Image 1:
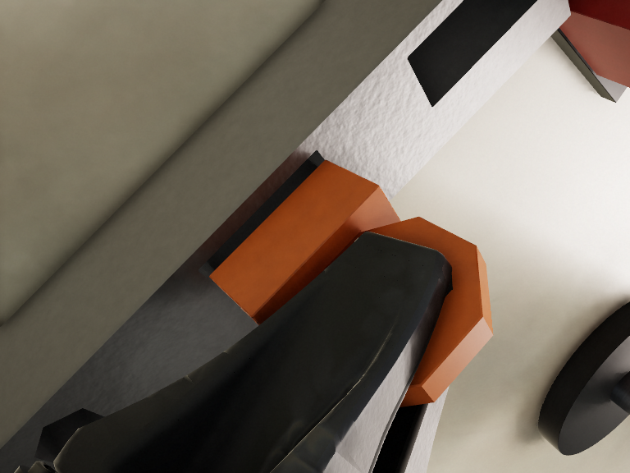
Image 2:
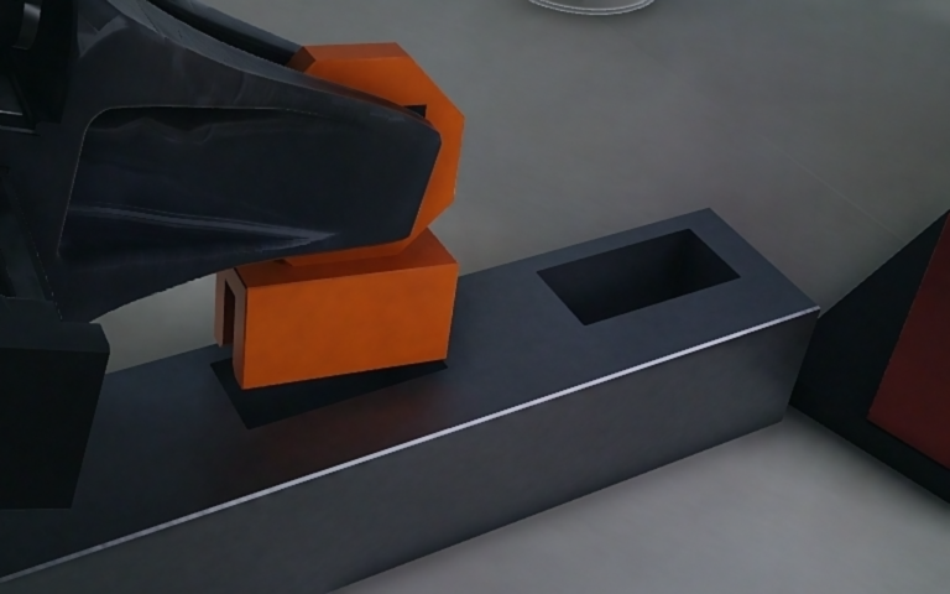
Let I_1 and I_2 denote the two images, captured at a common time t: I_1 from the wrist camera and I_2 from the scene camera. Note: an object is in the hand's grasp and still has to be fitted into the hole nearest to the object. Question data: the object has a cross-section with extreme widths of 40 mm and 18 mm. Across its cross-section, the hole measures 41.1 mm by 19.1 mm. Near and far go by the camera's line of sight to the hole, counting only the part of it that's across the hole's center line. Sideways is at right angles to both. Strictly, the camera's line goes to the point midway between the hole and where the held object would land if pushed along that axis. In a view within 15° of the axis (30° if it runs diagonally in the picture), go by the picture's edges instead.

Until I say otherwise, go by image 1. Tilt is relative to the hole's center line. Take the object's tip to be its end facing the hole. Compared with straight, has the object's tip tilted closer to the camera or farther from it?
Farther from the camera.
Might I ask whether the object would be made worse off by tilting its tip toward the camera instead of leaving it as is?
No
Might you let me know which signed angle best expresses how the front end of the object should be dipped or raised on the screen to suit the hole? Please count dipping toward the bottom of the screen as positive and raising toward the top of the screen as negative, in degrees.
-5.9°
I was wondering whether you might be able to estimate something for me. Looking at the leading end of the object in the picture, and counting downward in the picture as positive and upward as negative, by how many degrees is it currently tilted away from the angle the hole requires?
+5.9°
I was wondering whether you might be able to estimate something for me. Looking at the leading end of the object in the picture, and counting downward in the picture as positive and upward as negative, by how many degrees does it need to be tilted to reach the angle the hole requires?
-5.9°
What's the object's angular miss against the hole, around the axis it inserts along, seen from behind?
5.3 degrees clockwise
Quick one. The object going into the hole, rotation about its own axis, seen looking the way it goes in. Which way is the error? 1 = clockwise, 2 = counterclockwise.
1
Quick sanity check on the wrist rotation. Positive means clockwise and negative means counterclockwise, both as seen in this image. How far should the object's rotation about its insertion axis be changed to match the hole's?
-5.3°
